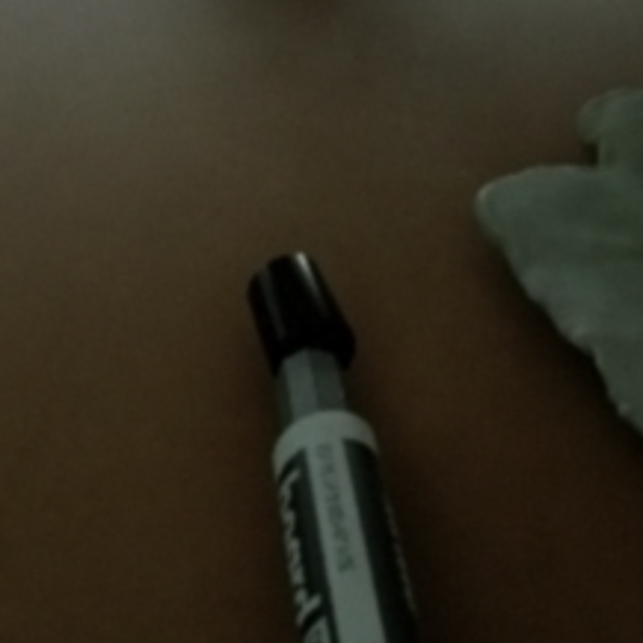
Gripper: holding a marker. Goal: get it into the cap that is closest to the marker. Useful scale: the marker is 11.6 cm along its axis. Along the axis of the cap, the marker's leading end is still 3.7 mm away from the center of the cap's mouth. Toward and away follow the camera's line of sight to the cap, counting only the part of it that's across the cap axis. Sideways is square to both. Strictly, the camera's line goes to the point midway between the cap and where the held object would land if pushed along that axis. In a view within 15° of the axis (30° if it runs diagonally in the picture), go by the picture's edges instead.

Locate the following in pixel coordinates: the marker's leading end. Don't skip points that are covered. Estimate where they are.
[309, 377]
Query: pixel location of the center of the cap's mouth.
[313, 357]
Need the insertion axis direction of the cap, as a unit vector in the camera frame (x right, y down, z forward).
[-0.17, -0.72, 0.67]
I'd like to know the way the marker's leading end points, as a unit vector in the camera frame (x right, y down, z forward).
[-0.01, -0.66, 0.75]
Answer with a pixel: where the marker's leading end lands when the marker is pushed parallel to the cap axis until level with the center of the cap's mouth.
[305, 366]
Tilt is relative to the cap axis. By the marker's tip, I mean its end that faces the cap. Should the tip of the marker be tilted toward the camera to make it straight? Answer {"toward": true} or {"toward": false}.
{"toward": true}
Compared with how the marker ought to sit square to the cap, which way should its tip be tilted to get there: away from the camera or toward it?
Toward it
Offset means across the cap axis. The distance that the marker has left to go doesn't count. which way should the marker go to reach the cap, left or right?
right
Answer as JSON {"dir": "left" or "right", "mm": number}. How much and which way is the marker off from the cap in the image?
{"dir": "left", "mm": 2.2}
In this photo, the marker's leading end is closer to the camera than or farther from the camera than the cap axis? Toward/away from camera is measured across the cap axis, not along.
Farther
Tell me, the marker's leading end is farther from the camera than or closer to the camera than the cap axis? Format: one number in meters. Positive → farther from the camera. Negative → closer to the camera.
0.0012
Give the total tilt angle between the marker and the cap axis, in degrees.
11°
